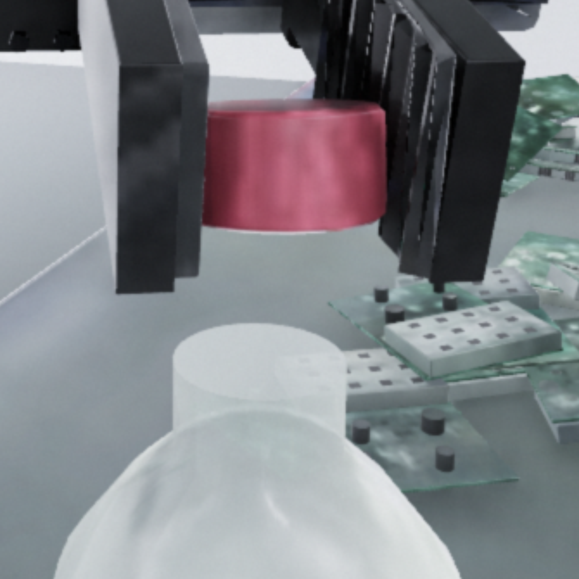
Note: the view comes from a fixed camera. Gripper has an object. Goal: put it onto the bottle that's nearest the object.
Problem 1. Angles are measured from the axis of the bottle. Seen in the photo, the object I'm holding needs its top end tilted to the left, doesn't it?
No

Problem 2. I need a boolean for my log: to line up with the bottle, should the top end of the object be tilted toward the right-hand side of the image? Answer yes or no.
yes

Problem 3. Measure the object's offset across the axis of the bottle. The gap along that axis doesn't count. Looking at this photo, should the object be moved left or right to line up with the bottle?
It should be moved left.

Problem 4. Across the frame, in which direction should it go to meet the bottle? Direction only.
left

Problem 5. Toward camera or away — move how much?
1.1 mm toward the camera.

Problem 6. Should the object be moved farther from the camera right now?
No

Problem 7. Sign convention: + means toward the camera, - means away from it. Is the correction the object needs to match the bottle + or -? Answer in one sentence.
The correction is +.

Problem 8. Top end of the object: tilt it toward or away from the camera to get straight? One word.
toward

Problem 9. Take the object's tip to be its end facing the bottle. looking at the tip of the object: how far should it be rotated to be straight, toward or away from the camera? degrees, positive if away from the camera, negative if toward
+8°

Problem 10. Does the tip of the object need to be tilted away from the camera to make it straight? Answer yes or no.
yes
